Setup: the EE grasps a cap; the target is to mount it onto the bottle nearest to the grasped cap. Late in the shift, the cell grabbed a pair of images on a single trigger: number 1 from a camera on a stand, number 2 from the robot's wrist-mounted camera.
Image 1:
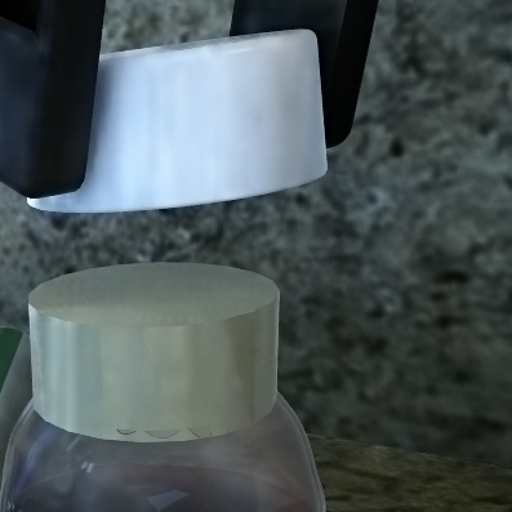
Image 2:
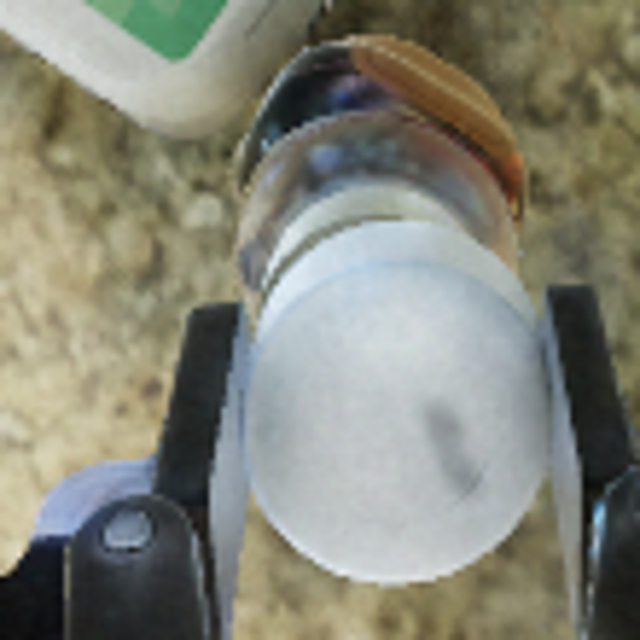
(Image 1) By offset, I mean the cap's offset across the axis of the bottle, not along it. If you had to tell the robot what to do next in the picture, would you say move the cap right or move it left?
I'd say move it left.
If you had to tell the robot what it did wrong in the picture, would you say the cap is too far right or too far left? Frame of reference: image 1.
I'd say it's too far right.
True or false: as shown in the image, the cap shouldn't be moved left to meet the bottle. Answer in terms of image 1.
False
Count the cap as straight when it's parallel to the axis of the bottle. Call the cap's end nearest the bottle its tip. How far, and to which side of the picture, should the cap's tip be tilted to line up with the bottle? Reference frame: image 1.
3° to the left
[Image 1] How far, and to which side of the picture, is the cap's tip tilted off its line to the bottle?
3° to the right
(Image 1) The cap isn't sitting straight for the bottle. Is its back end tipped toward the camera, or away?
Away
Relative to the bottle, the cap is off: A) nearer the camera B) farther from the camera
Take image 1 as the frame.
B
